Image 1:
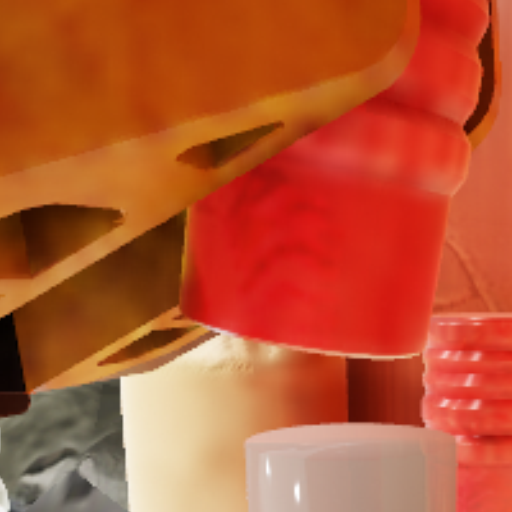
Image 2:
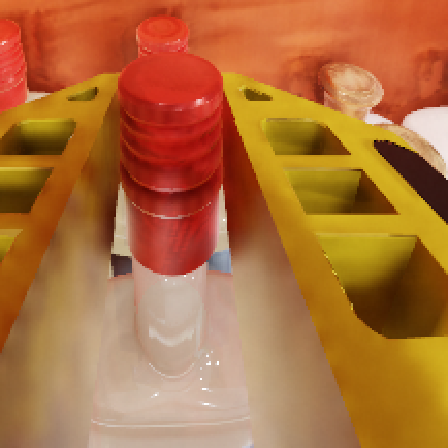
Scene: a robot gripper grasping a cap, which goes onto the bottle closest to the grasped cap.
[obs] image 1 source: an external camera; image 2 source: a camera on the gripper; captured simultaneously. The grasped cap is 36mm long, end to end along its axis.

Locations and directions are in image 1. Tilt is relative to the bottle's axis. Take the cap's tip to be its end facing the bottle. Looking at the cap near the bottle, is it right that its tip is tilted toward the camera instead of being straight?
No

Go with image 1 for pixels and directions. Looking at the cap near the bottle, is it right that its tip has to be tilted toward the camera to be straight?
Yes

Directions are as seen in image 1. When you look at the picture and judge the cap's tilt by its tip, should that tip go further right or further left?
The tip should go further right.

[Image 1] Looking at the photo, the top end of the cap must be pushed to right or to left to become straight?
left

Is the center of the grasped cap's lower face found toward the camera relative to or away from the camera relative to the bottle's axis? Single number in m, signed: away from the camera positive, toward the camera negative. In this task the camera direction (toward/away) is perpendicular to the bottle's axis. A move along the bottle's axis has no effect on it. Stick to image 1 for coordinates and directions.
0.0006

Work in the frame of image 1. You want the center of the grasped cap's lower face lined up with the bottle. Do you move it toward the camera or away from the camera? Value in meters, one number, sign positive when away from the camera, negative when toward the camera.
-0.0006

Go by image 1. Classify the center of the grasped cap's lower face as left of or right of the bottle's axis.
left

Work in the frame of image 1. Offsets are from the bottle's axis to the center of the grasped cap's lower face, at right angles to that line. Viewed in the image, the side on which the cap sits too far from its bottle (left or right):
Left
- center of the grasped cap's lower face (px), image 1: (304, 333)
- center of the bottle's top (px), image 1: (352, 438)
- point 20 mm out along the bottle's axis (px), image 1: (344, 197)
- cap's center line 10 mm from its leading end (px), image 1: (320, 211)
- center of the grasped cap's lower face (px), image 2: (172, 228)
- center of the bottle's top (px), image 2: (169, 237)
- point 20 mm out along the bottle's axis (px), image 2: (167, 176)
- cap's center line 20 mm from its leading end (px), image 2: (171, 145)
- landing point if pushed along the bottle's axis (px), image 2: (172, 255)
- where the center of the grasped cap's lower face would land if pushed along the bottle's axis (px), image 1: (308, 438)
